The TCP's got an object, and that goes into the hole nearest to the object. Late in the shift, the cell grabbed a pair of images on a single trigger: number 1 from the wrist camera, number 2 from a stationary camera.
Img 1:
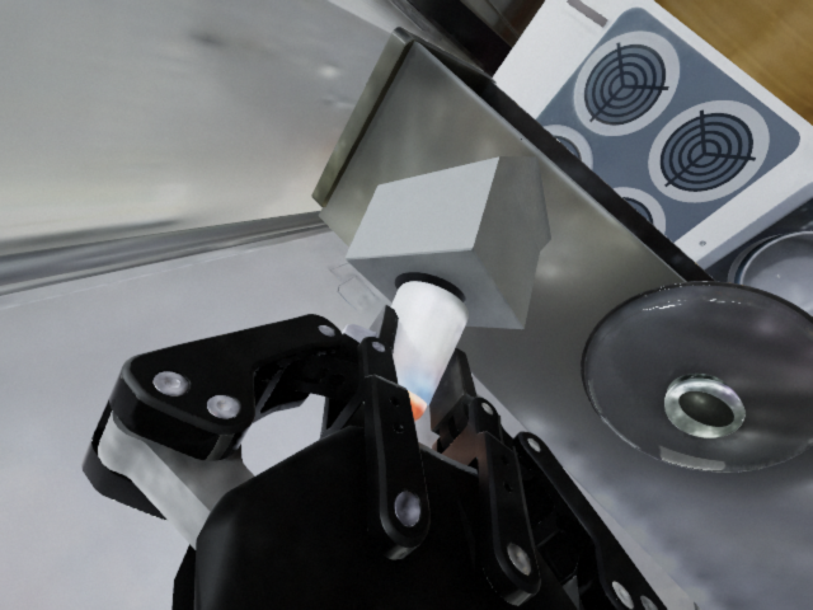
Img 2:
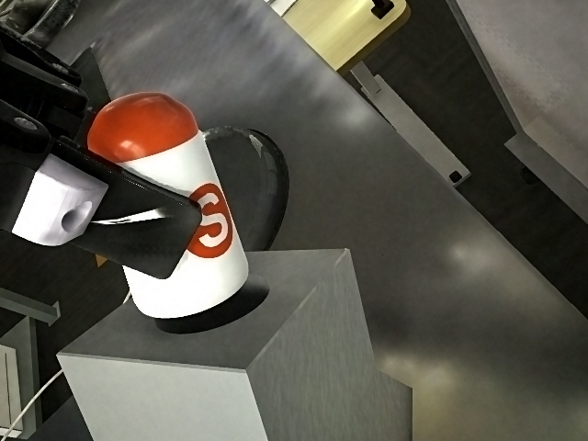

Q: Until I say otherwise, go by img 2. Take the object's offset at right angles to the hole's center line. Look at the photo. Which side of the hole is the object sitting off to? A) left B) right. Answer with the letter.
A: A

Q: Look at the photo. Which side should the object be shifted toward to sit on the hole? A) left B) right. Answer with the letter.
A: B

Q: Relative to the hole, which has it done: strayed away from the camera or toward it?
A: away

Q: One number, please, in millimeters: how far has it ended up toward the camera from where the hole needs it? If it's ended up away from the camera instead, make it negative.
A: -3 mm

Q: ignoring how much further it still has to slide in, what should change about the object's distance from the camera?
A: make it closer

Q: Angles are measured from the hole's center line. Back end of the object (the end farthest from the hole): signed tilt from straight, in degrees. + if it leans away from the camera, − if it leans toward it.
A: -5.4°

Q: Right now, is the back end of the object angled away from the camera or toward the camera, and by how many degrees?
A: Toward the camera, 5.4 degrees
